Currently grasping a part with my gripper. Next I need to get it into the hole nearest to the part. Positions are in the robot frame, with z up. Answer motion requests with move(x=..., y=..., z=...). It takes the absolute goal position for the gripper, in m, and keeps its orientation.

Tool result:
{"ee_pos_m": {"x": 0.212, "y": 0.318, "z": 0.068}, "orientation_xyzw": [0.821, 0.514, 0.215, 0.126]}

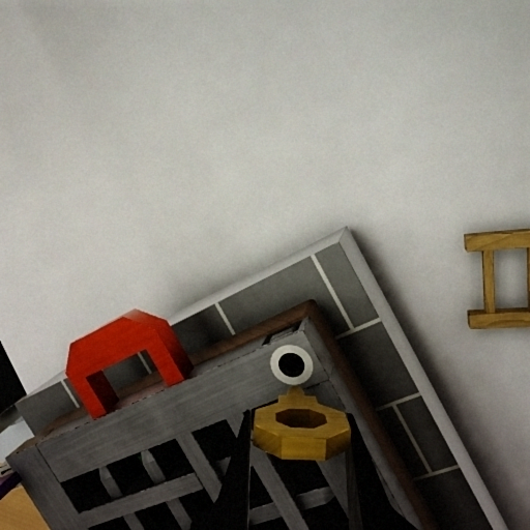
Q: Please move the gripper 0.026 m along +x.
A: move(x=0.238, y=0.318, z=0.068)
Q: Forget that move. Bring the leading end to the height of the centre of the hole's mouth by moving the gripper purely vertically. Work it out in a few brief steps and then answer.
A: Now at {"x": 0.212, "y": 0.318, "z": 0.068}
Move by {"x": 0.000, "y": 0.000, "z": -0.003}
x: 0.212 + 0.000 = 0.212
y: 0.318 + 0.000 = 0.318
z: 0.068 - 0.003 = 0.065
So: move(x=0.212, y=0.318, z=0.065)
